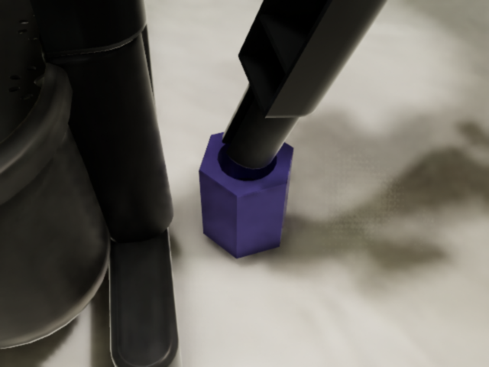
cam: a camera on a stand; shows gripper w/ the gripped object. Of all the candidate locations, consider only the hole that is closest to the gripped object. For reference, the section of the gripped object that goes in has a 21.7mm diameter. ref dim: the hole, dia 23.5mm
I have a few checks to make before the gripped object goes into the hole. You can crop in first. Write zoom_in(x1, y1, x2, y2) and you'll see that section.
zoom_in(90, 0, 390, 300)
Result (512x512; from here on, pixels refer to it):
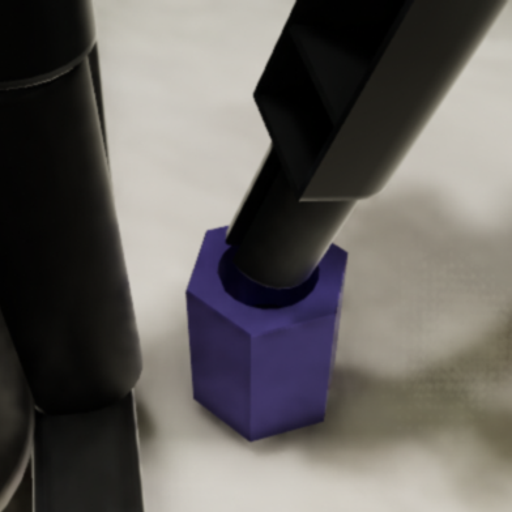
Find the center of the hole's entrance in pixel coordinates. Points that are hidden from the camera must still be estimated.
x=268, y=270
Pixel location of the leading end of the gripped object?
x=268, y=253
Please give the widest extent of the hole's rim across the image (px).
101
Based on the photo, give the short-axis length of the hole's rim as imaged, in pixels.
75
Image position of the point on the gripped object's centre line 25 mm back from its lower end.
x=311, y=178
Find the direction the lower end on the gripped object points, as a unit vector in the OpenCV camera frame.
[-0.36, 0.58, 0.73]
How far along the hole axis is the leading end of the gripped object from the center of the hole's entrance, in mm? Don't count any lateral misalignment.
5.0 mm
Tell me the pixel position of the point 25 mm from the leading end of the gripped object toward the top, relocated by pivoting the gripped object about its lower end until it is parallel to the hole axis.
x=270, y=170
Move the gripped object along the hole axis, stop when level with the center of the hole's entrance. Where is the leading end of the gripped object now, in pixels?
x=268, y=268
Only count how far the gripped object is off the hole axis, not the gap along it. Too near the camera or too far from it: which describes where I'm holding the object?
Too far from it.
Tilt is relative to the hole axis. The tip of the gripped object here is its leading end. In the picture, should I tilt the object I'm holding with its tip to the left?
No
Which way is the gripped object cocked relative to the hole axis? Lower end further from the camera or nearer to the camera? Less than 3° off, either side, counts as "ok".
ok
